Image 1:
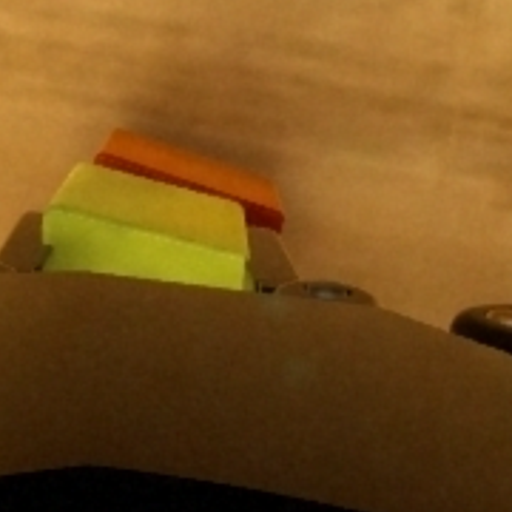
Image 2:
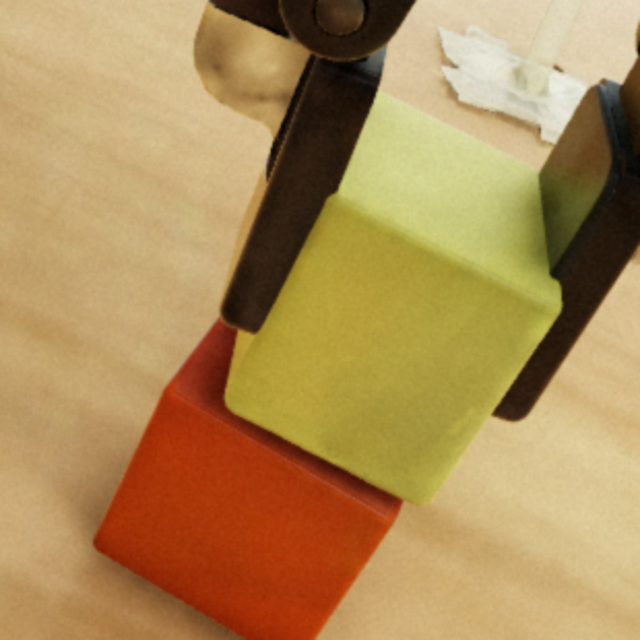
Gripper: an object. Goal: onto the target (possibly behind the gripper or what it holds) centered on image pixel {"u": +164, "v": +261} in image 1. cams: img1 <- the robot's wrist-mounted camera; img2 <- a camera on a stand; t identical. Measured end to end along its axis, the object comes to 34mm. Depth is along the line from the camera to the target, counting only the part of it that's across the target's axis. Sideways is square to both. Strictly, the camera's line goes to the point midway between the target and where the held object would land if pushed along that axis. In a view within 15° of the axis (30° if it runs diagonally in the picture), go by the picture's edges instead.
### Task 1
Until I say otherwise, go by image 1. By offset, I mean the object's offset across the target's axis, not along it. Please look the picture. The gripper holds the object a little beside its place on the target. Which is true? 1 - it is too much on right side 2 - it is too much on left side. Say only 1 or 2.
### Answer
2

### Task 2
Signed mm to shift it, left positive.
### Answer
-1.7 mm

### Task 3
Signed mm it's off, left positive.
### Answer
1.7 mm
